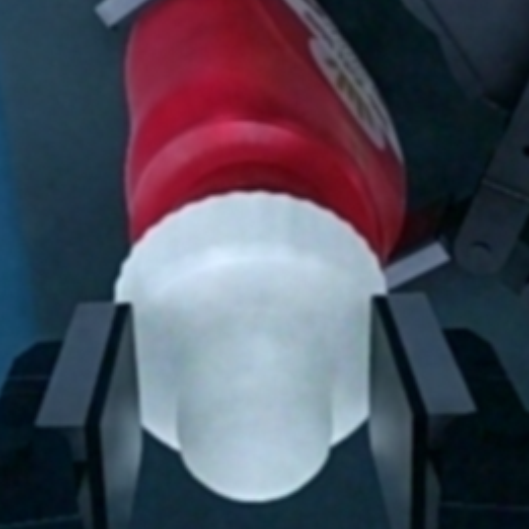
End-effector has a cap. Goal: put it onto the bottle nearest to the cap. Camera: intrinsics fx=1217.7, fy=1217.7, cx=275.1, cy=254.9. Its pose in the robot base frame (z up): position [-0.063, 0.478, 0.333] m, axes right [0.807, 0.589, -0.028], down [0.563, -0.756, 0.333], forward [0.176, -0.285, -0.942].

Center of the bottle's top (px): [250, 270]
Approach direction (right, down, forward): [0.03, -0.33, 0.94]
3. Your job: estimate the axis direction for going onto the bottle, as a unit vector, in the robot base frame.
[0.00, 0.00, -1.00]
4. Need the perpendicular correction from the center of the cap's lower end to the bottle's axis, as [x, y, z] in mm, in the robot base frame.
[0.5, -2.8, 0.0]
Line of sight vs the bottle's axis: 20°
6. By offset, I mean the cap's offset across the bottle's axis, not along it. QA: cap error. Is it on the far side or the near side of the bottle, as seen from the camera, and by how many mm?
Near side, 3 mm
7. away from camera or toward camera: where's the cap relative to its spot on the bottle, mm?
toward camera, 3 mm
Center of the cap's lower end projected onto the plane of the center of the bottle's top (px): [257, 255]
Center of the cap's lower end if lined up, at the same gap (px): [242, 324]
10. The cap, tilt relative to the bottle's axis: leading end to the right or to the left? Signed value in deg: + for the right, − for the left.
-5
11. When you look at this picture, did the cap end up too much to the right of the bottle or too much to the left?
right
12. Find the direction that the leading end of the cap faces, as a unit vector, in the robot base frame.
[-0.19, 0.16, -0.97]
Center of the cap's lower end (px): [251, 307]
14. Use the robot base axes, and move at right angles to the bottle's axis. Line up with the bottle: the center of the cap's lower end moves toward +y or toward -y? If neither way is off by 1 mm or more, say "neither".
-y
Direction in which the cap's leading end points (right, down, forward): [-0.03, -0.55, 0.83]
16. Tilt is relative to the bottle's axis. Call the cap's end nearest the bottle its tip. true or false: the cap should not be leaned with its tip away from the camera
false
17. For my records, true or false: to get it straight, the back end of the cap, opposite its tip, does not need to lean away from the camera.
True
